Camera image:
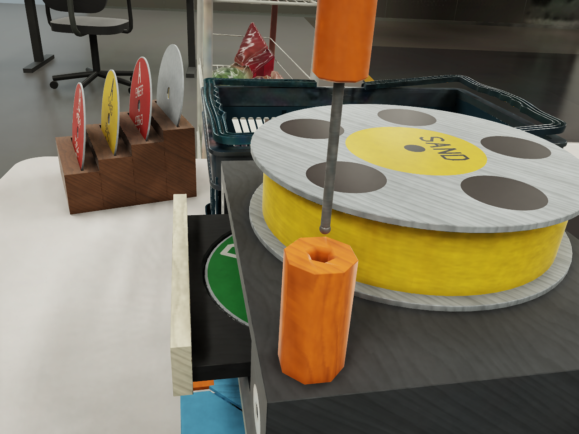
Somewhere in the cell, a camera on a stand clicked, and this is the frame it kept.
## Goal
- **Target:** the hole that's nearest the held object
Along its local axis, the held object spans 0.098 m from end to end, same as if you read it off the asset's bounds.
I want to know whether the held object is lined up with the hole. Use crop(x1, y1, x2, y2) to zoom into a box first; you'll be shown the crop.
crop(250, 140, 400, 290)
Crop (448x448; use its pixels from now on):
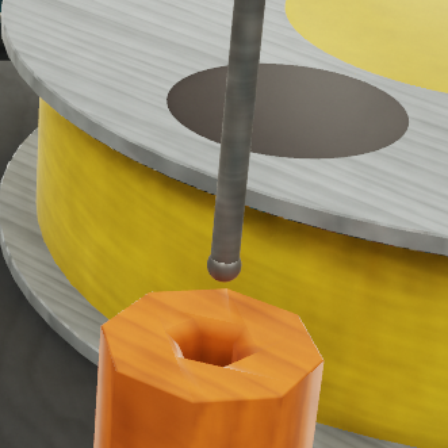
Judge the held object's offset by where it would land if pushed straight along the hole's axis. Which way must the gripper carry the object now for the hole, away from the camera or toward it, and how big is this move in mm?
Toward the camera, 1 mm.
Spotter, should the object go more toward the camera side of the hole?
Yes
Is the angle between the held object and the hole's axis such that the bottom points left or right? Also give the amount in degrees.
0 deg
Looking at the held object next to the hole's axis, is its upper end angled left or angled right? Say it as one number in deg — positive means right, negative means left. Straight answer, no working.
0
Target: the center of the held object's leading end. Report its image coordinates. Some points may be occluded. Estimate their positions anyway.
(222, 280)
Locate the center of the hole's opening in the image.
(211, 341)
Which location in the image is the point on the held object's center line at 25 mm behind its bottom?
(244, 53)
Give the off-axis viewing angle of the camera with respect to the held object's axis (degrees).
61 deg
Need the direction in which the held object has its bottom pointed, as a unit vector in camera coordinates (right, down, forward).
[-0.05, 0.89, 0.46]
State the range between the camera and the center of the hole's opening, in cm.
16.4 cm
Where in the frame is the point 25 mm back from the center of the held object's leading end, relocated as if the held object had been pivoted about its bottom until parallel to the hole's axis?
(244, 54)
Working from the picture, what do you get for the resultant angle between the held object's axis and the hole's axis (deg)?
0 deg
